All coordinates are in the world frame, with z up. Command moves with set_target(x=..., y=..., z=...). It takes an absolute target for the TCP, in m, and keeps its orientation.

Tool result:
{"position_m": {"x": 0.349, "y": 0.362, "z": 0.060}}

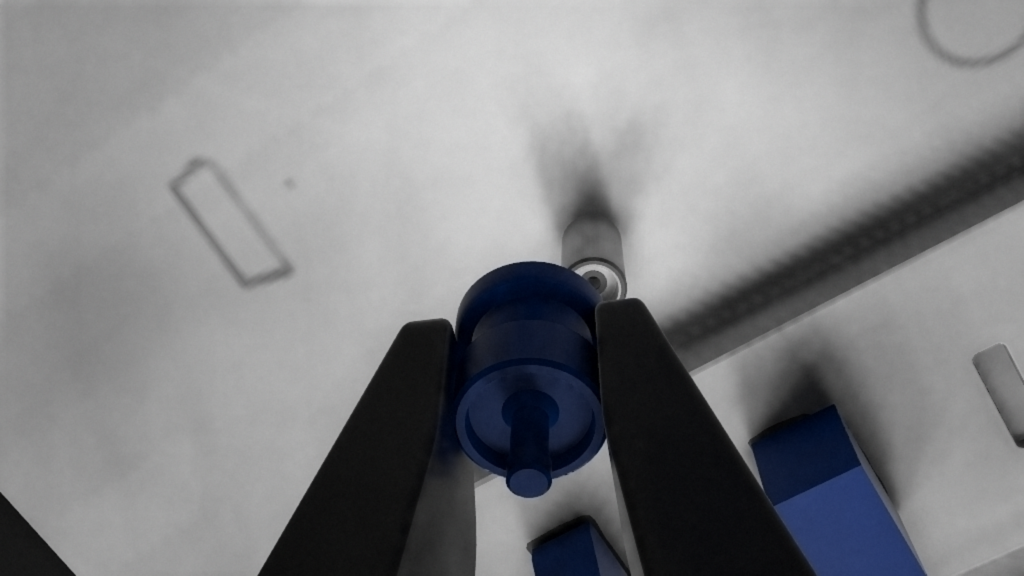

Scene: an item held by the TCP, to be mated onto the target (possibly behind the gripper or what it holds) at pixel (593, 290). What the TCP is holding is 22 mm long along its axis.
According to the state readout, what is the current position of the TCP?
{"x": 0.349, "y": 0.362, "z": 0.060}
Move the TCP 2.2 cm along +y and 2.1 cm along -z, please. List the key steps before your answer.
Now at {"x": 0.349, "y": 0.362, "z": 0.060}
Move by {"x": 0.000, "y": 0.022, "z": -0.021}
x: 0.349 + 0.000 = 0.349
y: 0.362 + 0.022 = 0.384
z: 0.060 - 0.021 = 0.039
Answer: set_target(x=0.349, y=0.384, z=0.039)
